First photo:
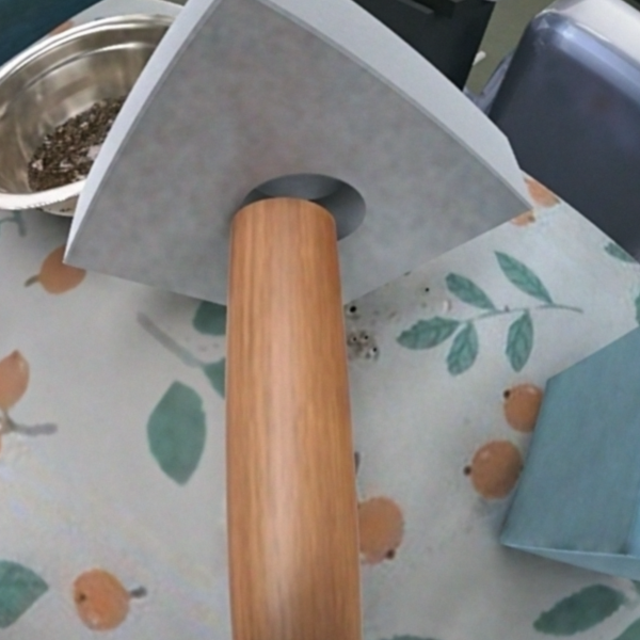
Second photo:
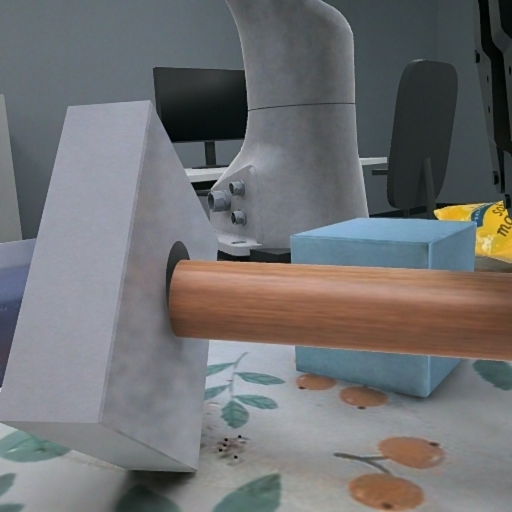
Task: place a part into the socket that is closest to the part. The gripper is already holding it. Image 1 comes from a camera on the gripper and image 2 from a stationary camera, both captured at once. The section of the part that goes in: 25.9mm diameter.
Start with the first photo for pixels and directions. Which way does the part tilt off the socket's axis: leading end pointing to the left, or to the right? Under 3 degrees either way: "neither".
neither
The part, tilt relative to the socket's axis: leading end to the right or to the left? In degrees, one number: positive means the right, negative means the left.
0.7
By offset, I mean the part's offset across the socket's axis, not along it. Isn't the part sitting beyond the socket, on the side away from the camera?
Yes
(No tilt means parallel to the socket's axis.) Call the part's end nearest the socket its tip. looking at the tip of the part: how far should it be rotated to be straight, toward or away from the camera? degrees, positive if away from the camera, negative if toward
+4.1°
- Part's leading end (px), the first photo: [283, 226]
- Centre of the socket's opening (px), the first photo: [303, 214]
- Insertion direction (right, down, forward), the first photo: [-0.05, -0.94, 0.33]
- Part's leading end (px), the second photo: [179, 298]
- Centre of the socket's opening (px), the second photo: [180, 285]
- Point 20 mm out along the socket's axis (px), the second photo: [238, 284]
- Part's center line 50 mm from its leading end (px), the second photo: [332, 307]
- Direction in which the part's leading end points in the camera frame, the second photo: [-0.98, -0.05, 0.17]
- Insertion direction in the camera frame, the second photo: [-0.98, 0.03, 0.18]
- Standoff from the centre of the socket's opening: 1.1 mm
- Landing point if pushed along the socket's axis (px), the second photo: [176, 298]
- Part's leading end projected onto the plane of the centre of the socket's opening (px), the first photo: [283, 222]
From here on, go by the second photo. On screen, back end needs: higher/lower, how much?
Higher, 4.2°
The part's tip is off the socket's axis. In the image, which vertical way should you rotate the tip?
Down
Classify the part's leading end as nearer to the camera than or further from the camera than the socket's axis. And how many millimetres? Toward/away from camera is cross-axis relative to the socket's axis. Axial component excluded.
Nearer, 3.9 mm
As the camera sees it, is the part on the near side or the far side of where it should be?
the near side
